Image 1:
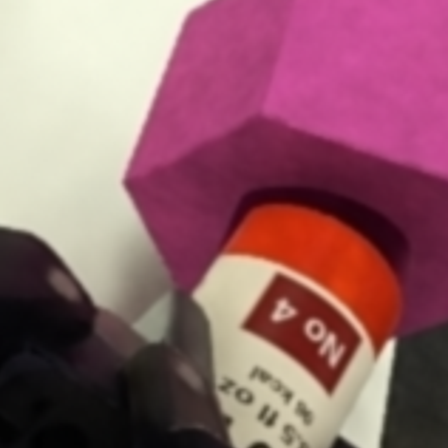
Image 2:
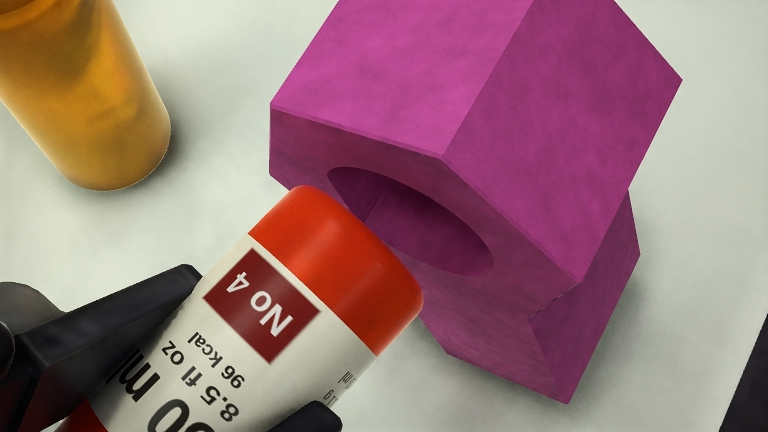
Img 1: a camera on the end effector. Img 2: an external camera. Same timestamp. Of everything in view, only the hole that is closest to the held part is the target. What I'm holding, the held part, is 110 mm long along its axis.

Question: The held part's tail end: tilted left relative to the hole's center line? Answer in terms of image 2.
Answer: yes
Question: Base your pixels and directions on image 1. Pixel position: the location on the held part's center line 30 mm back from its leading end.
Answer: (238, 397)
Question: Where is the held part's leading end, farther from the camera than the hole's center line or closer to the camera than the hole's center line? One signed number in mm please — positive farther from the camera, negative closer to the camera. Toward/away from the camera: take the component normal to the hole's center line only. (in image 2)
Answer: -8.5
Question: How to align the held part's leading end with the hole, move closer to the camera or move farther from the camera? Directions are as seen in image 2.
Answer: farther
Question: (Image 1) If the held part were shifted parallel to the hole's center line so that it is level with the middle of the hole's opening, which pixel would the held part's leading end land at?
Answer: (328, 222)
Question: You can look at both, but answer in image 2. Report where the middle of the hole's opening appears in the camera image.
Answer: (407, 223)
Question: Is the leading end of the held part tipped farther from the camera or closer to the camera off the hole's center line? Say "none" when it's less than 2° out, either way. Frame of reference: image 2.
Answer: closer
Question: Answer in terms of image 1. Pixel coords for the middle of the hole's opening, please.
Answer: (311, 250)
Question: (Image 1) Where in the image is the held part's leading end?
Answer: (319, 264)
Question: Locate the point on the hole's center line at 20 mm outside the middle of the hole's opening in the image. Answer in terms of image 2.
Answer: (357, 310)
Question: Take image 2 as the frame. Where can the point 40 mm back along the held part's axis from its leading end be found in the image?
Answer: (213, 400)
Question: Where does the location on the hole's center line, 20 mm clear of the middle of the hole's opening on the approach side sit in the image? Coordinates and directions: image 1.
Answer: (291, 342)
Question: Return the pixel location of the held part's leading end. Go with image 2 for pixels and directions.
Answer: (367, 238)
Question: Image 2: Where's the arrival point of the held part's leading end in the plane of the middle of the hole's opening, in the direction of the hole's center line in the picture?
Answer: (391, 197)
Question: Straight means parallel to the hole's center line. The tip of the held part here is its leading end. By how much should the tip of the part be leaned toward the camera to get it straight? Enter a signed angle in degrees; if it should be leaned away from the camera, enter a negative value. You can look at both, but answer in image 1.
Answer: 2.1°
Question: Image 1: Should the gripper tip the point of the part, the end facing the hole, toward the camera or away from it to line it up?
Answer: Toward the camera
